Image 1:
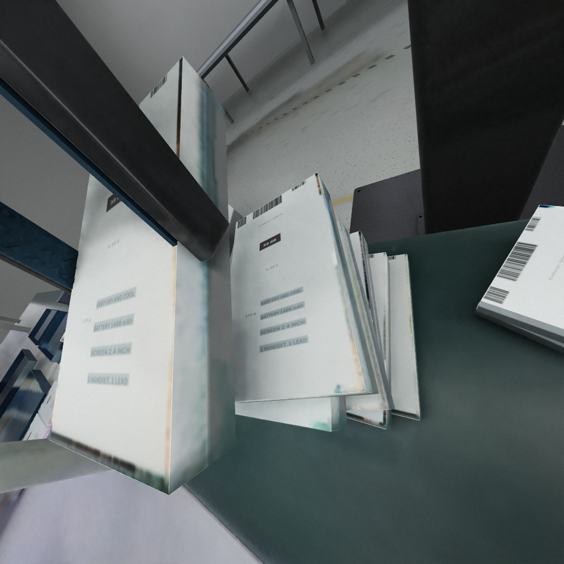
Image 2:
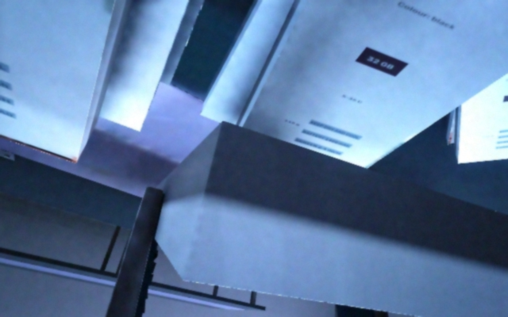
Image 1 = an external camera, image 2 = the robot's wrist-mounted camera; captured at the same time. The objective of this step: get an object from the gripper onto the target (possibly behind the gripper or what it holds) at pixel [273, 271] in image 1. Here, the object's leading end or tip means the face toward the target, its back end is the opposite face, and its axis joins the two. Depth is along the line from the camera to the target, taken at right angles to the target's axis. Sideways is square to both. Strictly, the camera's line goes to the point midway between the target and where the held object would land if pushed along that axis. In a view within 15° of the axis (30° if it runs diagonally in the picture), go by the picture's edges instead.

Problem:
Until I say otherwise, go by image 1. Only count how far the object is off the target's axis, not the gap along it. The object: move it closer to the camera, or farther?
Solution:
Closer
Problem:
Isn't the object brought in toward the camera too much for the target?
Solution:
No
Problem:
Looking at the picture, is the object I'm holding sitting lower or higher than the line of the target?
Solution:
lower
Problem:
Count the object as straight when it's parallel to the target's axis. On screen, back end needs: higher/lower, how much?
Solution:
Higher, 12°
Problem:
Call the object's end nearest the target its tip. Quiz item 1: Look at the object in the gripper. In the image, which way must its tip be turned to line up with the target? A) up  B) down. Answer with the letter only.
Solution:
B
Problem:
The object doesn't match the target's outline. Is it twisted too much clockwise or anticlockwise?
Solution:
clockwise
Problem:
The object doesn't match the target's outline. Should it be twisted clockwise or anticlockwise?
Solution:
anticlockwise
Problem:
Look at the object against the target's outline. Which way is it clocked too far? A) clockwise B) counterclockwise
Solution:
A
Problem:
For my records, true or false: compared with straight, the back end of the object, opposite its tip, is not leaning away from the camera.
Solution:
True
